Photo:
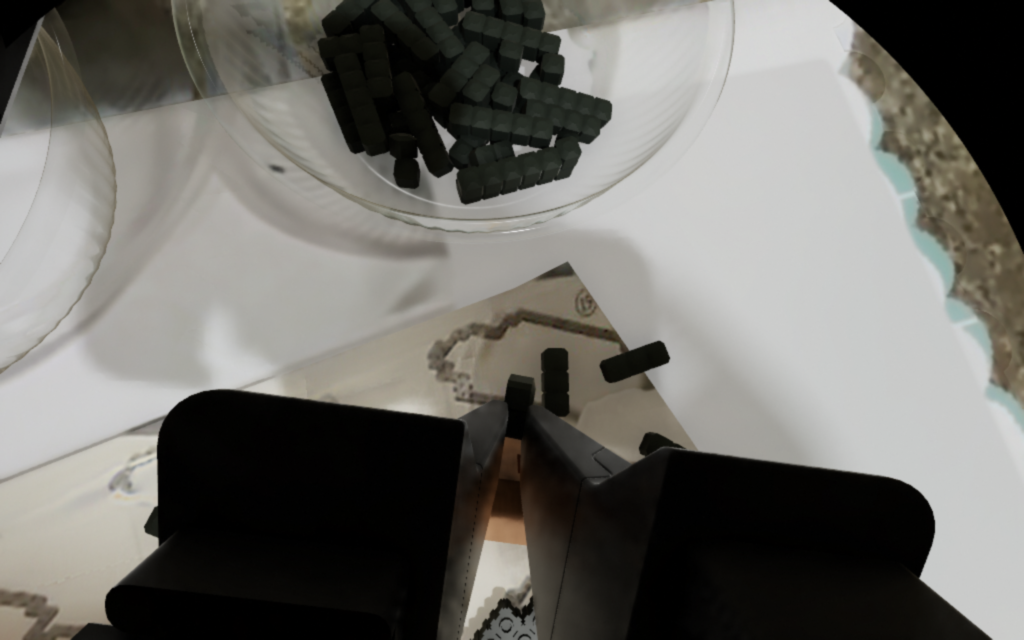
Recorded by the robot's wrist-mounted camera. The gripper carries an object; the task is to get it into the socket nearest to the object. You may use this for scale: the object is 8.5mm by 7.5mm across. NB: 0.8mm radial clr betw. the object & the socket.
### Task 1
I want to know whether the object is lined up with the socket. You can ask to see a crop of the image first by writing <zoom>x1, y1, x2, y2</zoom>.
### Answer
<zoom>430, 370, 590, 530</zoom>
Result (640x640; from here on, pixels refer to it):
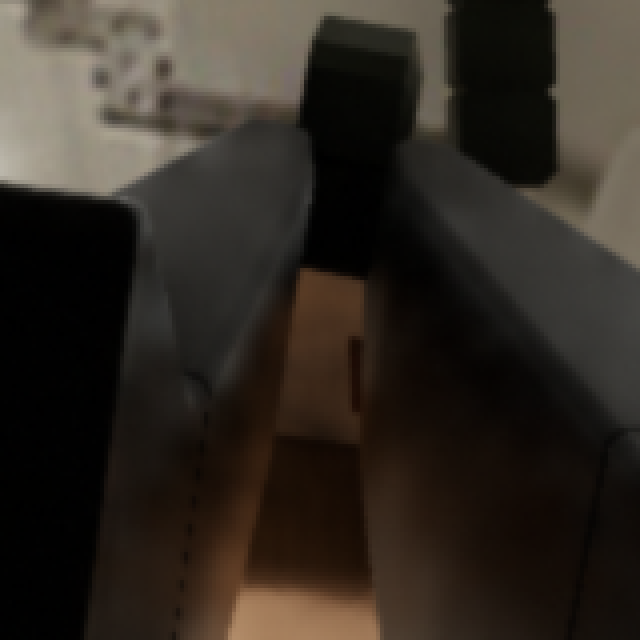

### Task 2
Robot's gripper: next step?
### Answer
Twist the object 8 degrees anticlockwise, as seen from its rear end. Shift the object 7 mm to the right and 2 mm toward the viewer. Then guide it straight in.

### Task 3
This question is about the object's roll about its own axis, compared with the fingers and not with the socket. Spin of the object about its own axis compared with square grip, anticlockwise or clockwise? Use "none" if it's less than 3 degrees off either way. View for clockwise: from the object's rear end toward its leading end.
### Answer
clockwise
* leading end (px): [337, 254]
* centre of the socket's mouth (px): [416, 382]
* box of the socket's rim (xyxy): [349, 337, 485, 428]
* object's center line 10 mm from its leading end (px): [358, 118]
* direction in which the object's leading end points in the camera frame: [-0.15, 0.97, 0.18]
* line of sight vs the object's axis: 65 degrees
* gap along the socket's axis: 7 mm
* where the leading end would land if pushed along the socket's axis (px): [321, 351]
